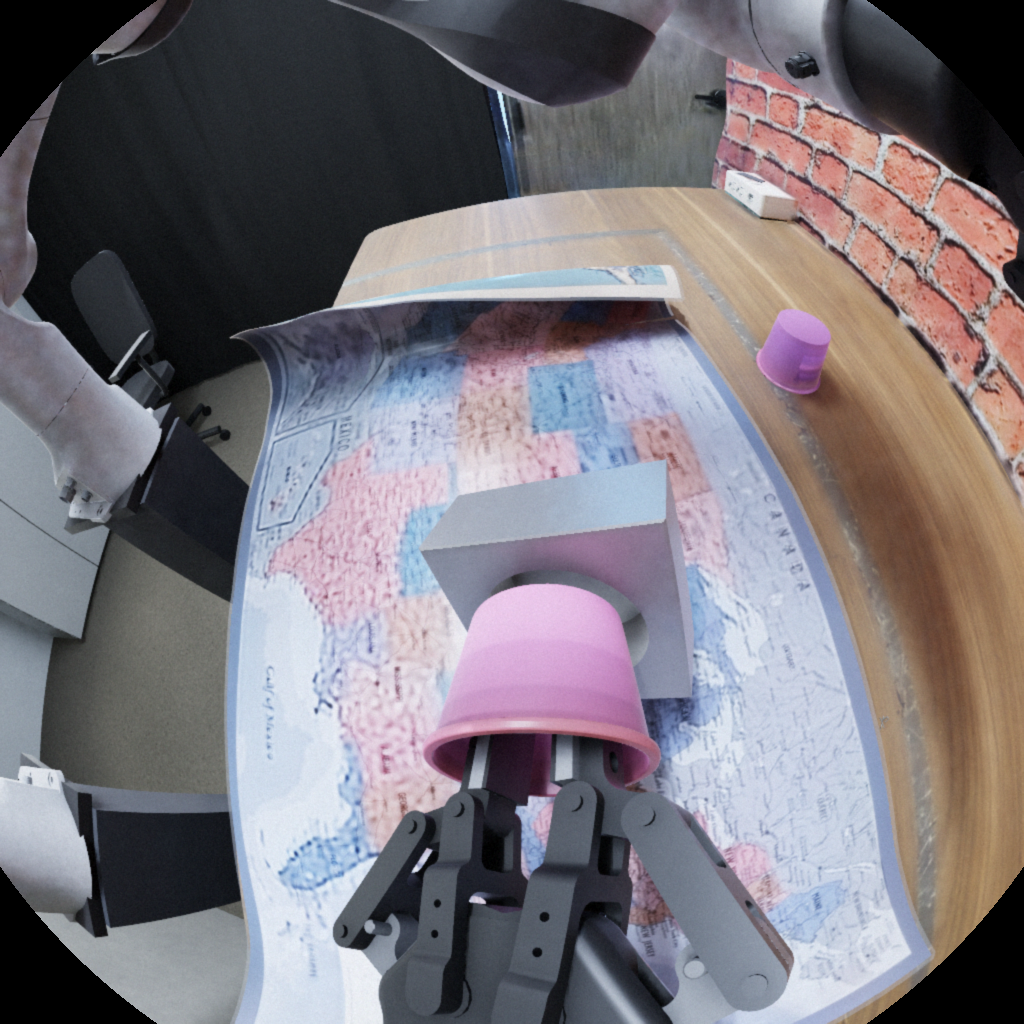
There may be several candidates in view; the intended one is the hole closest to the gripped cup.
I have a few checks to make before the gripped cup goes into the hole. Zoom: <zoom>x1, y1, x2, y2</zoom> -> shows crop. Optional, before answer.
<zoom>390, 480, 780, 870</zoom>
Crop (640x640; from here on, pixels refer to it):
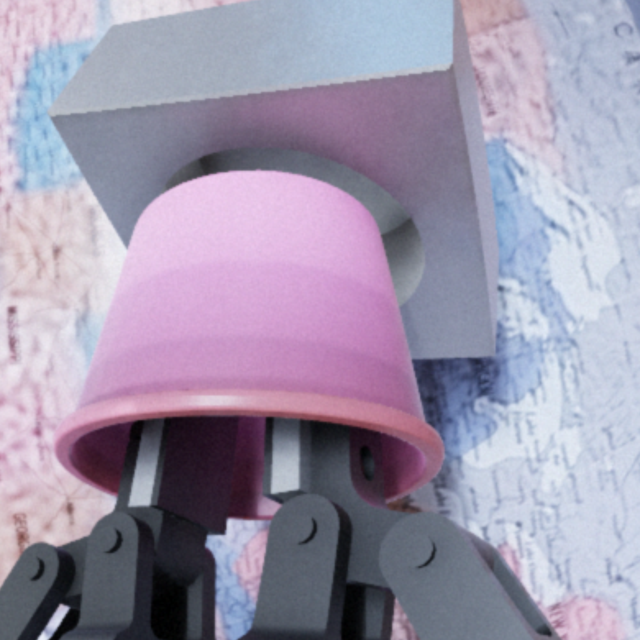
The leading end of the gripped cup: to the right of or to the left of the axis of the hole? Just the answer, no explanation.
Left
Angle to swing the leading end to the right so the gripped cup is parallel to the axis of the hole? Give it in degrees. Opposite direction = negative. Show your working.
Leading end at [257, 250]
50 mm back along its center line: [247, 462]
If it were straight, that would be at [186, 447]
The difference has a component of 63.2 px to the right
At about 5.41 px/mm, that's 63.2 / 5.41 = 11.7 mm
Its tail end leans asin(11.7 / 50) = 14° that way, so its leading end points to the left
Final answer: 14
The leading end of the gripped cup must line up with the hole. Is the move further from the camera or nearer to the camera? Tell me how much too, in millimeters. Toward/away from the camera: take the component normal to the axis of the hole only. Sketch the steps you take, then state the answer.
Leading end at [257, 250], hole at [285, 251]
Gap along the axis ≈ 7.2 mm
Pushed straight in, it lands at [264, 227]
Its miss has a component of 16.7 px nearer to the camera
Scale that way ≈ 2.68 px/mm
Offset = 16.7 / 2.68 = 6.2 mm
Final answer: 6.2 mm further
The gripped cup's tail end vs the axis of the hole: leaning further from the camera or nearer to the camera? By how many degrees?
2° further
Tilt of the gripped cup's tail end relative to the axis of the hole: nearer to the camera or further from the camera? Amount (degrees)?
2° further
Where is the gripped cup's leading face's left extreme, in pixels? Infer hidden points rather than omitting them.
[133, 235]
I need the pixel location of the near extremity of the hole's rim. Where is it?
[317, 155]
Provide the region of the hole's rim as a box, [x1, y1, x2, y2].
[155, 147, 424, 330]
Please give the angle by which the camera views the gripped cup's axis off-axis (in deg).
55
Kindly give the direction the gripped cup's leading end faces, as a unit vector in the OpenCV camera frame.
[0.08, -0.63, 0.78]
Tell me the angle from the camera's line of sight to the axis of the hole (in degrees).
51
